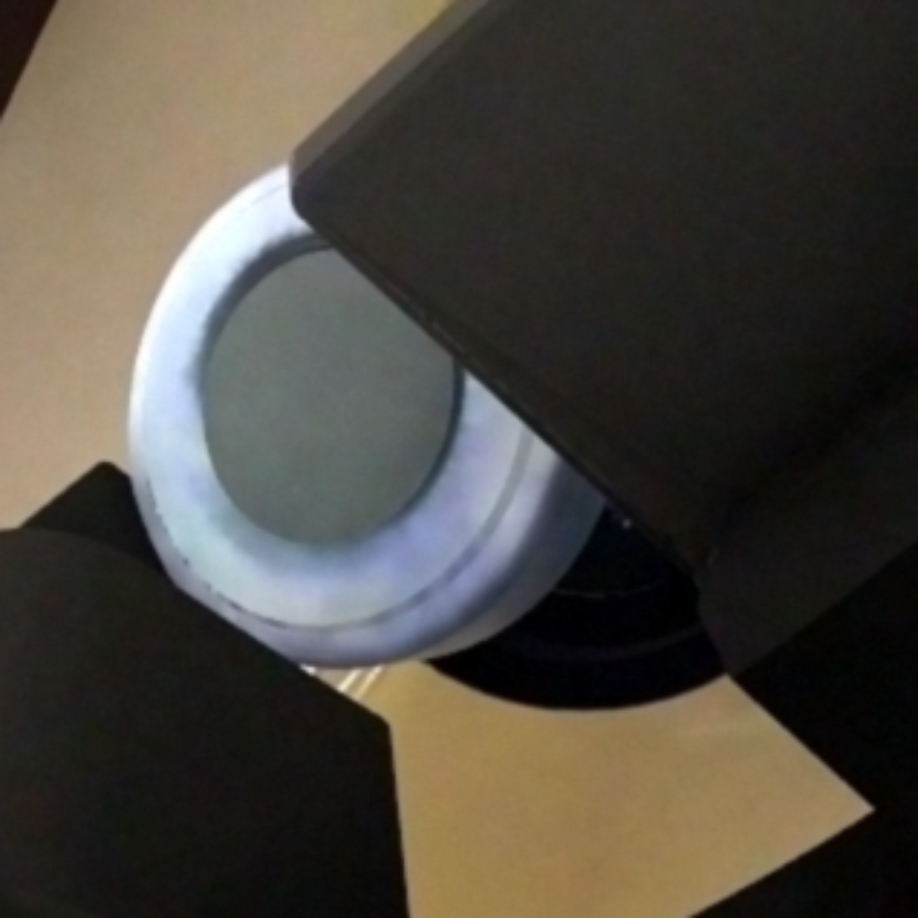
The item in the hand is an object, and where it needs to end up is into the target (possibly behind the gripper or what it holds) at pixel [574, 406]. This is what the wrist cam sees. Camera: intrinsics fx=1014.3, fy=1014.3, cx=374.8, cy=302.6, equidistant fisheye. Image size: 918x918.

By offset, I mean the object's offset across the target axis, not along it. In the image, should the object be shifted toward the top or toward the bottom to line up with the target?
Toward the top
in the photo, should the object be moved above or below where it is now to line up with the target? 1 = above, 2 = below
1
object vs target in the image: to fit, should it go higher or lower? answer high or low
high
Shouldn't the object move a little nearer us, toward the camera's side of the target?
Yes
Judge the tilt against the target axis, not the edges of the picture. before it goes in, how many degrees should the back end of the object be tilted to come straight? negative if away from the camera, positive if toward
+9°
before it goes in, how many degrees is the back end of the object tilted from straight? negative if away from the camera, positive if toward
-9°
